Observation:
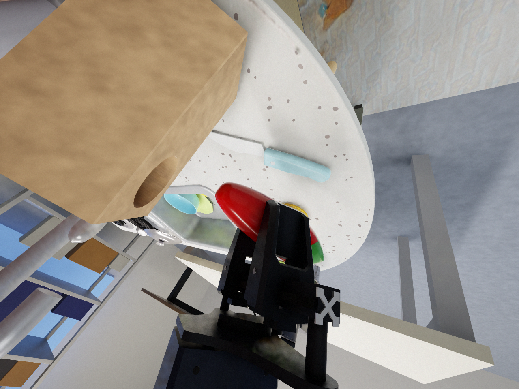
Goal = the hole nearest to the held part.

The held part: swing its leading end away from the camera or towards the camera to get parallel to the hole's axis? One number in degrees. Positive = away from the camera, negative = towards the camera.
7

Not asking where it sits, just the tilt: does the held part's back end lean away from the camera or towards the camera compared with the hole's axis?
away

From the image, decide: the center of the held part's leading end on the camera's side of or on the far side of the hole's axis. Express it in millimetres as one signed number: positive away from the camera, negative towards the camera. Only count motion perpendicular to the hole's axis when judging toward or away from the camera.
10.4

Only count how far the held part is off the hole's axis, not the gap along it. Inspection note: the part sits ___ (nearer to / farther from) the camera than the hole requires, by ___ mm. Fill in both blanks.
Farther from, 10.4 mm

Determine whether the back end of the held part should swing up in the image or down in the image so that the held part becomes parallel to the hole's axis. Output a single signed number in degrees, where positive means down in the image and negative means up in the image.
-1

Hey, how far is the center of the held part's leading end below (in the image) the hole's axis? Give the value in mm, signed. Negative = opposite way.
-14.6

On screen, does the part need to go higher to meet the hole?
No

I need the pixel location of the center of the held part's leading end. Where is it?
(218, 188)

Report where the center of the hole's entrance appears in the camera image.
(157, 181)

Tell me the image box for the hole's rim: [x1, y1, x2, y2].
[133, 156, 177, 207]

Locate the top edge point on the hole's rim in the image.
(176, 157)

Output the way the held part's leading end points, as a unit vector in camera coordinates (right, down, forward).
[-0.78, -0.57, -0.27]

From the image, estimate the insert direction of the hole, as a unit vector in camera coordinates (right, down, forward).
[-0.81, -0.56, -0.16]

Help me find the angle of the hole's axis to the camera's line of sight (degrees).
73°

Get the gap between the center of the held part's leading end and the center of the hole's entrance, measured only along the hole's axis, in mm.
25.2 mm

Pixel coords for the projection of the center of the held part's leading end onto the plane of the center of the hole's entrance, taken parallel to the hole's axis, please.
(180, 162)
